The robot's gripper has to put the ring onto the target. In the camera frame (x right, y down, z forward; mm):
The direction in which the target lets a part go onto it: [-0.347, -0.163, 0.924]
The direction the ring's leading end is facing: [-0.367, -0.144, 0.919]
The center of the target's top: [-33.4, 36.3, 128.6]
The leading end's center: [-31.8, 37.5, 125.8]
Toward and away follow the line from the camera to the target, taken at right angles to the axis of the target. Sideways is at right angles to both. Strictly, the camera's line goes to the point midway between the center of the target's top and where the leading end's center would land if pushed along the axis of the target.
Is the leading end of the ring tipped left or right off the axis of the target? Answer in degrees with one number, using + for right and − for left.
-1
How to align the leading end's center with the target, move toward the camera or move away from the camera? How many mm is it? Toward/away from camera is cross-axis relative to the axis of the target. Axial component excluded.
toward, 1 mm
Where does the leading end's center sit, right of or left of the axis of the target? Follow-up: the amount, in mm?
0 mm
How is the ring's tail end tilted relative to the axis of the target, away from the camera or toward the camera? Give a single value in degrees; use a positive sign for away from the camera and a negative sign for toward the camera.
-1
